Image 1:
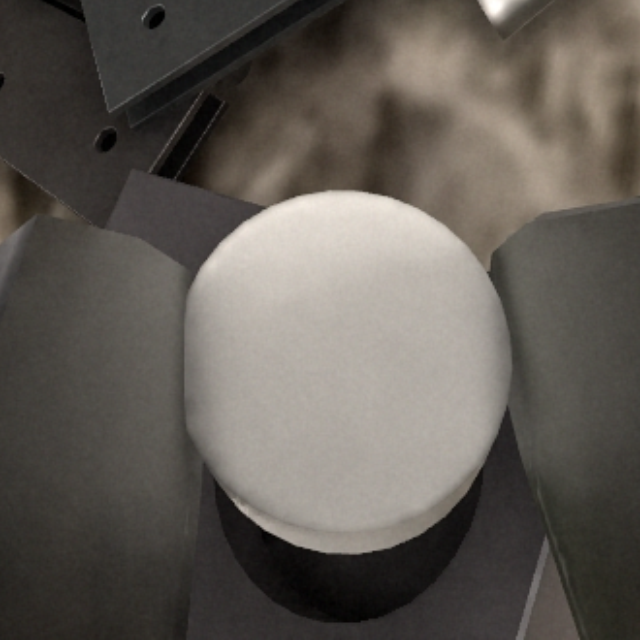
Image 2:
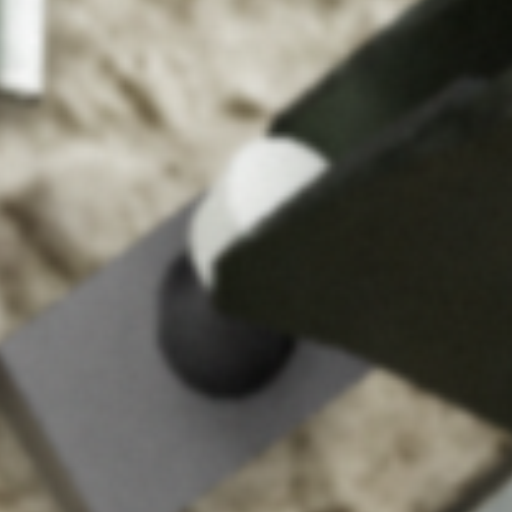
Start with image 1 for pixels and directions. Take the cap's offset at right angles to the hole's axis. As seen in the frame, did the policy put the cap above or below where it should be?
Above
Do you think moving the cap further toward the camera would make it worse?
Yes
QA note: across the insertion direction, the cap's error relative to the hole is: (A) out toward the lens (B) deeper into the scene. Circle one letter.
A
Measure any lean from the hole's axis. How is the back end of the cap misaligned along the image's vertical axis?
Tilted up
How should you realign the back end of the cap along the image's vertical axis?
Tilt it down
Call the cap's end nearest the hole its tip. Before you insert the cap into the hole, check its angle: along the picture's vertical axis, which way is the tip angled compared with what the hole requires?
Down
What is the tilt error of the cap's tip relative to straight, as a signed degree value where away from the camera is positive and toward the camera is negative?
+22°
